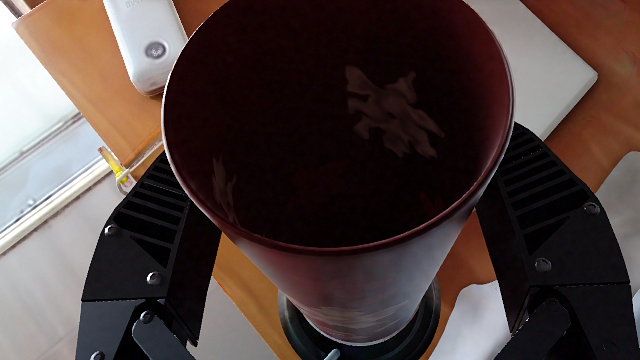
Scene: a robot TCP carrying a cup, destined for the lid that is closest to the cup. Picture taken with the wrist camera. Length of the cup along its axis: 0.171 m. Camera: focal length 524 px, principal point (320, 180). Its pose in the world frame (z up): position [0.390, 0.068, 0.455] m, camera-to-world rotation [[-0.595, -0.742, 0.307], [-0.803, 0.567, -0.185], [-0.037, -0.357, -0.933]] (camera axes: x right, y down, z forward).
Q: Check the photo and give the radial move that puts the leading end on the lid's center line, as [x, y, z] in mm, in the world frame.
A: [-3.6, 2.1, 0.0]

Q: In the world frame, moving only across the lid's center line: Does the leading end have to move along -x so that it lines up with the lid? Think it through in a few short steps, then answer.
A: Move right ≈ 0.5 mm, along [-0.60, -0.80, 0.00]
Move down in the image ≈ 4.1 mm, along [-0.80, 0.60, 0.00]
x: 0.5 × -0.6 + 4.1 × -0.8 = -3.6 mm
=> yes

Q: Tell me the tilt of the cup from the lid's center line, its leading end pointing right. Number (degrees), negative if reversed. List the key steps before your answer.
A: Leading end at (358, 283)
50 mm back along its center line: (354, 252)
If it were straight, that would be at (362, 263)
The difference has a component of 7.5 px left
At about 2.28 px/mm, that's 7.5 / 2.28 = 3.3 mm
Its tail end leans asin(3.3 / 50) = 4° that way, so its leading end points right
=> 4

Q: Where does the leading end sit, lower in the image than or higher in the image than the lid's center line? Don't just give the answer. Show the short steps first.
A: Leading end at (358, 283), lid at (359, 294)
Gap along the axis ≈ 12.1 mm
Pushed straight in, it lands at (358, 287)
Its miss has a component of 7.6 px up in the image
Scale that way ≈ 1.85 px/mm
Offset = 7.6 / 1.85 = 4.1 mm
=> higher

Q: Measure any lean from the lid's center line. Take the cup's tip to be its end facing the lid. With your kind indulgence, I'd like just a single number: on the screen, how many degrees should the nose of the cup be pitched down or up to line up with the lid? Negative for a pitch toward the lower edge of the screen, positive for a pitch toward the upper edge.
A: +6°

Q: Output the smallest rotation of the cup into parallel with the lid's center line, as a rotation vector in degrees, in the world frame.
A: [0, -7, 0]
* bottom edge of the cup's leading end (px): (360, 346)
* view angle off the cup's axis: 16 deg
